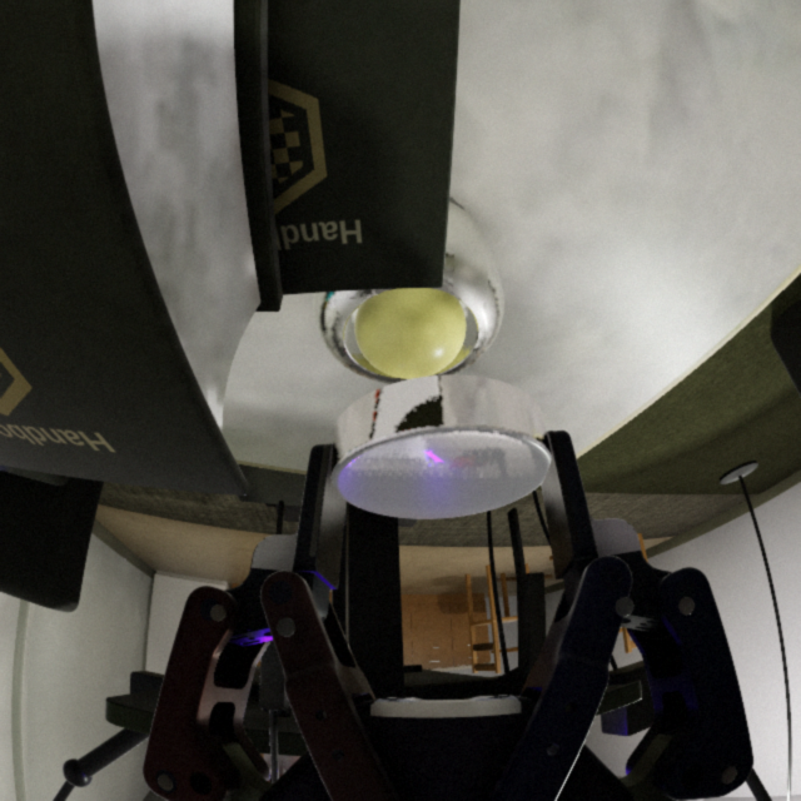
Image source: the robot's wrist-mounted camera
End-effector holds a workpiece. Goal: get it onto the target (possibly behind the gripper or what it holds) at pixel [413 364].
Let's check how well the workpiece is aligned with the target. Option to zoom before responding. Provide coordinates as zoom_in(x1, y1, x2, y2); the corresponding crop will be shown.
zoom_in(280, 220, 600, 540)
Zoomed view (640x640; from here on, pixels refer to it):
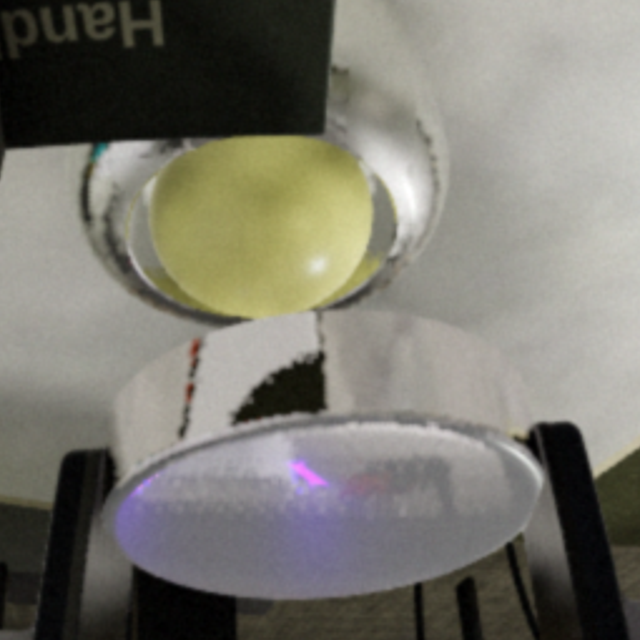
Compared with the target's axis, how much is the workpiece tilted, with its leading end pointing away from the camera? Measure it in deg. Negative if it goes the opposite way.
0
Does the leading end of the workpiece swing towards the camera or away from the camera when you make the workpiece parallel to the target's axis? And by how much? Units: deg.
0°
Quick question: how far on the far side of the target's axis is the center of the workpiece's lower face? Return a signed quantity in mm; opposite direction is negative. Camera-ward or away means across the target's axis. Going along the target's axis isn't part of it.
-2.7
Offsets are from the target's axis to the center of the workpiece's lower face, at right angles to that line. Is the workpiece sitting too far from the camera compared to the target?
No
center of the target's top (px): (266, 289)
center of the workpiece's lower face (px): (318, 440)
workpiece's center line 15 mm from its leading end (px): (326, 532)
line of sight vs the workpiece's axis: 61°
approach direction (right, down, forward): [-0.04, -0.82, 0.57]
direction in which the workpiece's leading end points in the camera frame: [-0.03, -0.82, 0.57]
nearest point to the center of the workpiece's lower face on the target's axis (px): (277, 452)
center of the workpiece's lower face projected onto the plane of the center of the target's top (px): (301, 276)
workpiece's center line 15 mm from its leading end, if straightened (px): (327, 532)
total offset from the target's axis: 6.9 mm
